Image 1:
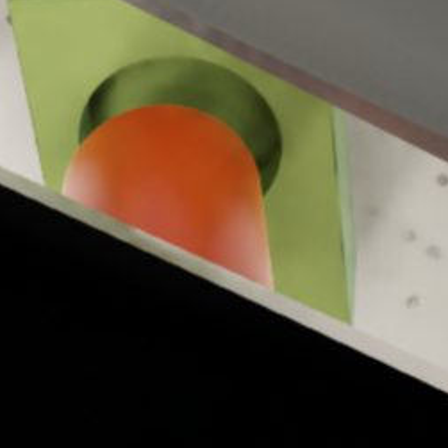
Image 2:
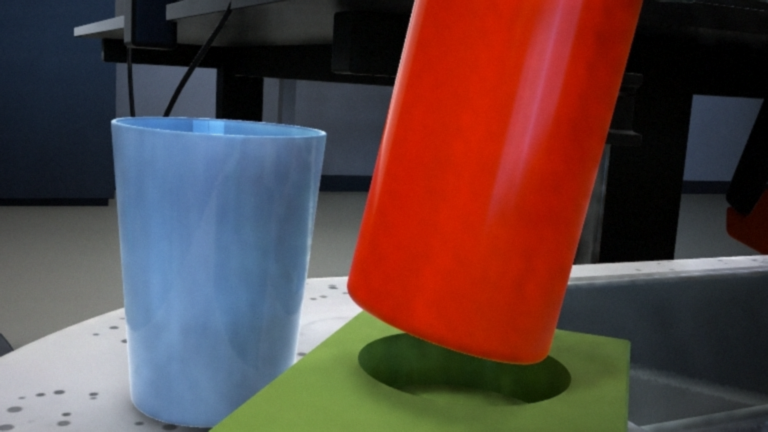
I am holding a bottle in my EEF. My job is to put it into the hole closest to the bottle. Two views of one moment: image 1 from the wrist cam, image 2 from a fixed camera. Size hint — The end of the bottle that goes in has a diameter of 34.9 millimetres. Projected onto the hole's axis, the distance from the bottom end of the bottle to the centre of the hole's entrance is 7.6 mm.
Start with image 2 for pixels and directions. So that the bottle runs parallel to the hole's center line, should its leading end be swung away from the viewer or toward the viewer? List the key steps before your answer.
If it were straight, the bottle would be seen about 73° from end-on
It's seen about 79° from end-on
Its tail end leans 79 - 73 = 6° away from the viewer, so its leading end points toward the viewer
Final answer: Away

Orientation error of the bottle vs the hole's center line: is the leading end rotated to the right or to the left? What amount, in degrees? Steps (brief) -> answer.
Leading end at [443, 326]
50 mm back along its center line: [542, 28]
If it were straight, that would be at [470, 11]
The difference has a component of 74.1 px to the right
At about 6.5 px/mm, that's 74.1 / 6.5 = 11.4 mm
Its tail end leans asin(11.4 / 50) = 13° that way, so its leading end points to the left
Final answer: 13° left

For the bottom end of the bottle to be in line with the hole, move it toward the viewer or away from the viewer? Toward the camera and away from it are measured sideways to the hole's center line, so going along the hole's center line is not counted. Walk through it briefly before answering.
Image 2: leading end at [443, 326], hole at [463, 364]
Image 1: leading end at [161, 193], hole at [179, 145]
Let g be the gap along the axis, d the offset away from image 2's camera, and s the offset to the right in image 2
s ≈ -3.7 mm
In image 2 it looks 5.7 mm out along the axis: 0.94 g + 0.33 d = 5.7
In image 1 it looks 8.9 mm out along the axis: 0.53 g - 0.74 d - 0.41 s = 8.9
Solving: g = 7.6 mm, d = -4.5 mm
Final answer: Away

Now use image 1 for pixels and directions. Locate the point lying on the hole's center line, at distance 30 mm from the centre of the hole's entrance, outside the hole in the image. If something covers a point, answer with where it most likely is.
[156, 243]

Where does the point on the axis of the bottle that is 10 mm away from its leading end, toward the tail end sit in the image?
[164, 218]

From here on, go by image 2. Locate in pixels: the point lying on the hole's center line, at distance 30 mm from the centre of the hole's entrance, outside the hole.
[479, 188]

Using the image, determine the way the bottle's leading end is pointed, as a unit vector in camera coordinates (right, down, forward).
[-0.30, 0.95, 0.08]

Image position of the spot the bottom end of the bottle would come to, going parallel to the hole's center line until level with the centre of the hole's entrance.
[440, 370]

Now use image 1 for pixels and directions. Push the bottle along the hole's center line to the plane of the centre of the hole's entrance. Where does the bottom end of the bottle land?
[167, 170]

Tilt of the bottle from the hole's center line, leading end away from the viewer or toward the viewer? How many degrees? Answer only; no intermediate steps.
12° away

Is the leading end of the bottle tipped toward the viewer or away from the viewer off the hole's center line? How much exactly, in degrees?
12° away
